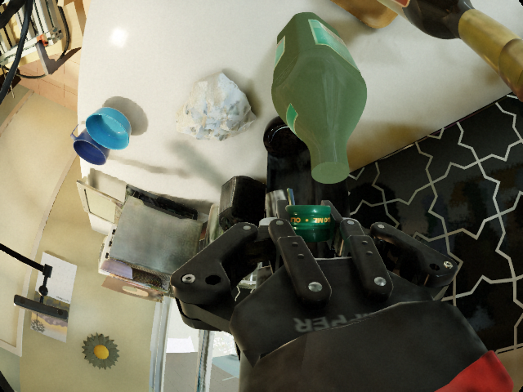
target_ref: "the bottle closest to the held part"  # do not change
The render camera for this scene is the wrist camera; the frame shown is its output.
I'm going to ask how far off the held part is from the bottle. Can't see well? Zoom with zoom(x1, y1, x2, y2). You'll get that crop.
zoom(230, 140, 360, 270)
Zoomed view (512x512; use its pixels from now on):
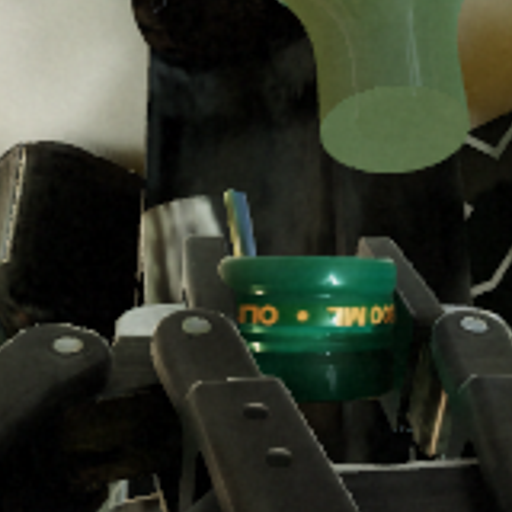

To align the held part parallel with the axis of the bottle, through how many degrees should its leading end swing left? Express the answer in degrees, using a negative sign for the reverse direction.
2.9

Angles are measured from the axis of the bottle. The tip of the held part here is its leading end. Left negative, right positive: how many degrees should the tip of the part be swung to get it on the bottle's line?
-2.9°

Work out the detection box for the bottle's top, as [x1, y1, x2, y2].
[319, 85, 469, 172]

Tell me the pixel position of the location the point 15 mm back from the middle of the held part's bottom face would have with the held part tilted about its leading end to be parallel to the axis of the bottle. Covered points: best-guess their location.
(308, 338)

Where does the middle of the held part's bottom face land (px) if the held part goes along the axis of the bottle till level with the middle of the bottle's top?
(306, 187)

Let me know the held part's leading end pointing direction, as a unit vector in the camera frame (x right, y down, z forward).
[0.02, -1.00, 0.05]

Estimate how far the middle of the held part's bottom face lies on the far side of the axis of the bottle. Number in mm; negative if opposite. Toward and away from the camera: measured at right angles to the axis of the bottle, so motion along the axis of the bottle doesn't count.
15.9

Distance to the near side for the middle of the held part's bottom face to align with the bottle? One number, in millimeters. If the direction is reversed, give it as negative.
15.9

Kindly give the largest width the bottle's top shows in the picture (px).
150

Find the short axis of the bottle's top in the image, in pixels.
86

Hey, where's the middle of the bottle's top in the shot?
(395, 132)

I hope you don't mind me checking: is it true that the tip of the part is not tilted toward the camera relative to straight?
No

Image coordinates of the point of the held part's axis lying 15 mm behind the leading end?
(306, 344)

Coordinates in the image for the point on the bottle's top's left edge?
(319, 136)

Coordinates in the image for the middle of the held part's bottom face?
(307, 258)
